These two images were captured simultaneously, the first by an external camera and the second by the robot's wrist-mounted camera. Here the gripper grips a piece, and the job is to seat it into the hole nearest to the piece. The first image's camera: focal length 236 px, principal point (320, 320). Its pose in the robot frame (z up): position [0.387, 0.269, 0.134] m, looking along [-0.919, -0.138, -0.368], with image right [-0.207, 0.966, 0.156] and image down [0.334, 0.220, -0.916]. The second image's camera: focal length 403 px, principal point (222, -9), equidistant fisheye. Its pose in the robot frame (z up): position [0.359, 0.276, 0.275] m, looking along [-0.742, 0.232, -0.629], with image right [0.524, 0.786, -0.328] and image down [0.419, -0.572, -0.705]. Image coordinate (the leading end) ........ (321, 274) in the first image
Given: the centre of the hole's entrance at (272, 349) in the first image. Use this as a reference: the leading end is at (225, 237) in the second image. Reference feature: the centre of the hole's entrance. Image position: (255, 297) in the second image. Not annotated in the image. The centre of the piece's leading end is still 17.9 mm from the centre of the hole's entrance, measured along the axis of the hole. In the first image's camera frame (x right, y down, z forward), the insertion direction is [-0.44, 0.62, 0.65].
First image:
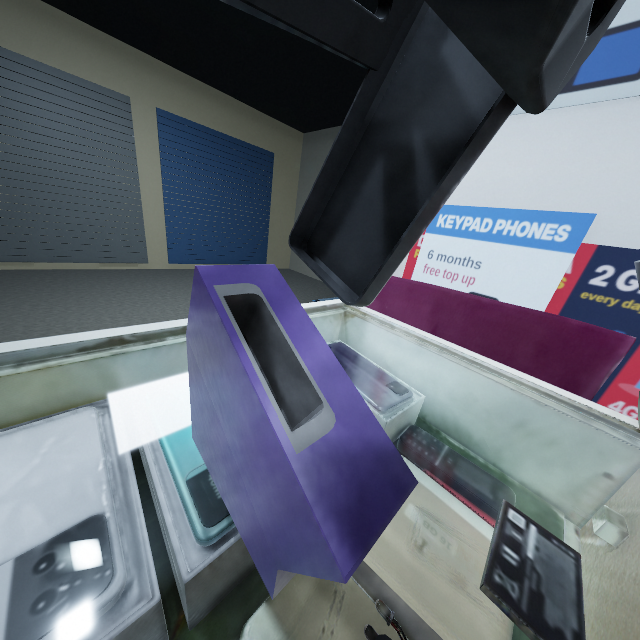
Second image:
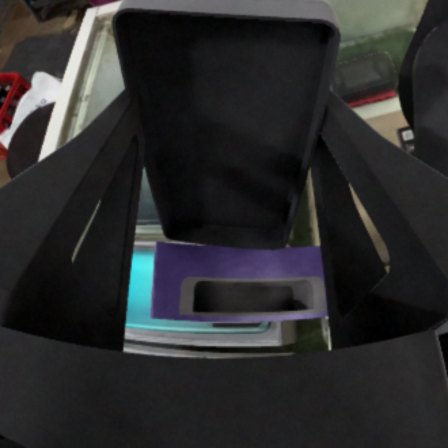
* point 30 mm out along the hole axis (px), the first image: (307, 288)
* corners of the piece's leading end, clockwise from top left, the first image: (286, 244), (302, 250), (364, 310), (348, 308)
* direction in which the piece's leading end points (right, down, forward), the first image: [-0.49, 0.76, 0.42]
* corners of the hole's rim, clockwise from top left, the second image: (194, 280), (312, 279), (314, 309), (193, 311)
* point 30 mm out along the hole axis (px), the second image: (275, 292)
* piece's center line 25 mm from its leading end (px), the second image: (225, 209)
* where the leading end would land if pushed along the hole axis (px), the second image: (218, 244)
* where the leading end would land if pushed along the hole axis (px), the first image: (303, 304)
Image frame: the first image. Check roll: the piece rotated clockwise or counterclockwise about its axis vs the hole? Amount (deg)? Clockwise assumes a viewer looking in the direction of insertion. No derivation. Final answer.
7° clockwise
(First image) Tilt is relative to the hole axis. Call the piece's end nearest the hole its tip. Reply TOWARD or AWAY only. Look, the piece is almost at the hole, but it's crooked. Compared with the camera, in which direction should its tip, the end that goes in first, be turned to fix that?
AWAY
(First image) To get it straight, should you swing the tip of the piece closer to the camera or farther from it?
farther
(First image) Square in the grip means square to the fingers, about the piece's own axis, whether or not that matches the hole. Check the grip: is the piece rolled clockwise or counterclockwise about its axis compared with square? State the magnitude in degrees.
6° clockwise
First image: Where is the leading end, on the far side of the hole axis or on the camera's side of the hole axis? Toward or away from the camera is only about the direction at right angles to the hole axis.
far side
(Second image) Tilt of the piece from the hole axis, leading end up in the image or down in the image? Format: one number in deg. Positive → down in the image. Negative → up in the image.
13
